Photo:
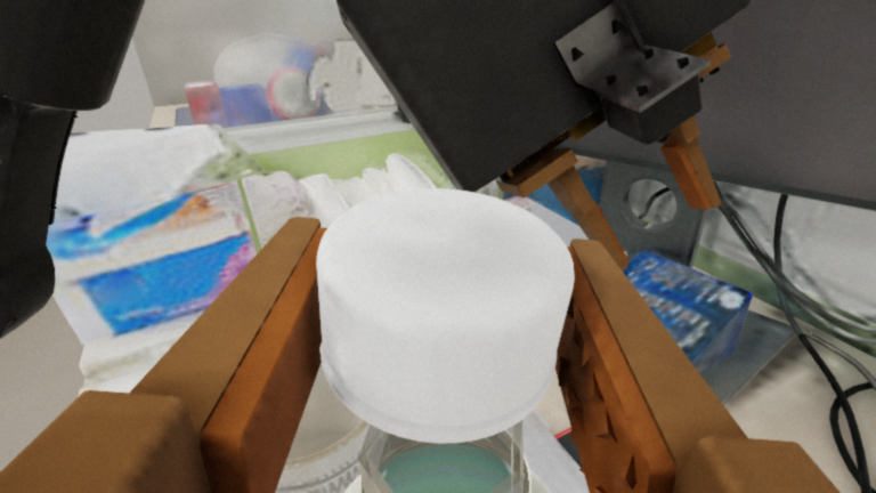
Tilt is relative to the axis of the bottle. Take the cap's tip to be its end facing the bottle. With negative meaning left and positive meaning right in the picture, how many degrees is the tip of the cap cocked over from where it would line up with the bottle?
-5°
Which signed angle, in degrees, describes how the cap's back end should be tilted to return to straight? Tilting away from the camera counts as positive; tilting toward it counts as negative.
+5°
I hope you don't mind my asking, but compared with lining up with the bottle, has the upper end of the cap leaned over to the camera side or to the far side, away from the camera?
Camera side
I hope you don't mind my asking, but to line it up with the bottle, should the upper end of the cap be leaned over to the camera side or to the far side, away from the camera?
Far side
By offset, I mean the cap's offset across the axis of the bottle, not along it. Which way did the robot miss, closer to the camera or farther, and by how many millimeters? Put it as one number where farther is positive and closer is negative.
+1.6 mm
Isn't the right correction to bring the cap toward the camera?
Yes
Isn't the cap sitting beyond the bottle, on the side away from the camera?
Yes
